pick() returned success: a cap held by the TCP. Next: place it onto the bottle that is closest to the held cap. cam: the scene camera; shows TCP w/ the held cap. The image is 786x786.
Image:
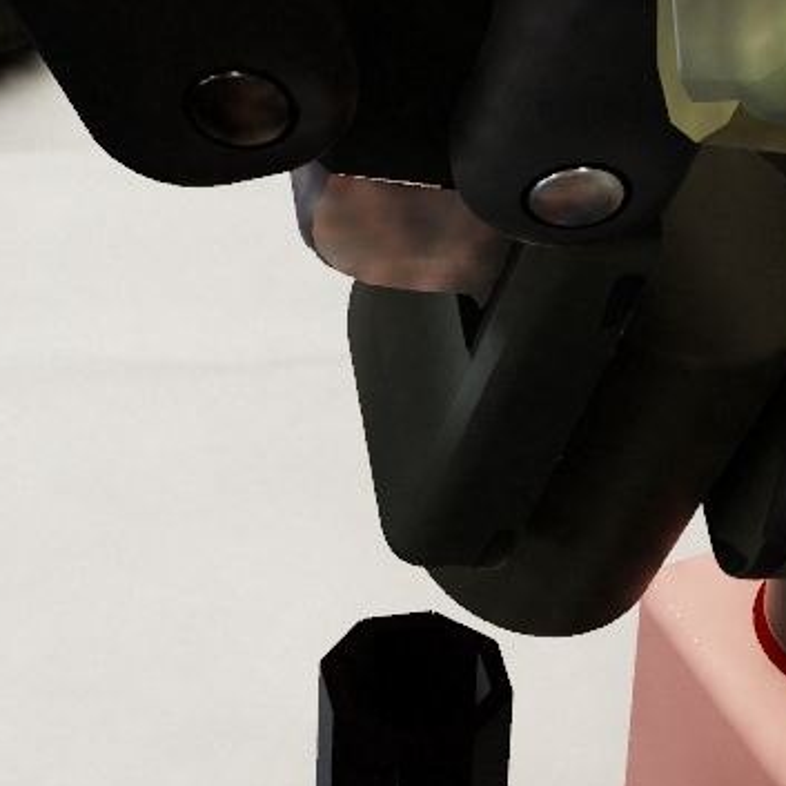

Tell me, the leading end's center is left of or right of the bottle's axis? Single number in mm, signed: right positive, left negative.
7
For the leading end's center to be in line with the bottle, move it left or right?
left
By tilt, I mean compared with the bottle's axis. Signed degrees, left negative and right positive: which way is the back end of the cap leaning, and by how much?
+14°
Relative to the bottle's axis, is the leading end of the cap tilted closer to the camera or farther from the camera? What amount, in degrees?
farther, 16°
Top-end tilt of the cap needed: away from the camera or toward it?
The top end needs tilting 16° away from the camera.
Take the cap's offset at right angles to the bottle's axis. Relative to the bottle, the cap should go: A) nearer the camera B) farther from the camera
A
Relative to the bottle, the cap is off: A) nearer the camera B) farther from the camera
B
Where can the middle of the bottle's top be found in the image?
(415, 677)
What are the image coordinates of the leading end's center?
(530, 522)
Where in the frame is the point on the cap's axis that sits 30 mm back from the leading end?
(669, 284)
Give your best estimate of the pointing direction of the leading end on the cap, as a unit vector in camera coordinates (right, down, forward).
[-0.13, 0.52, 0.84]
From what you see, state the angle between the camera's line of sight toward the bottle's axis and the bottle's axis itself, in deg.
45°
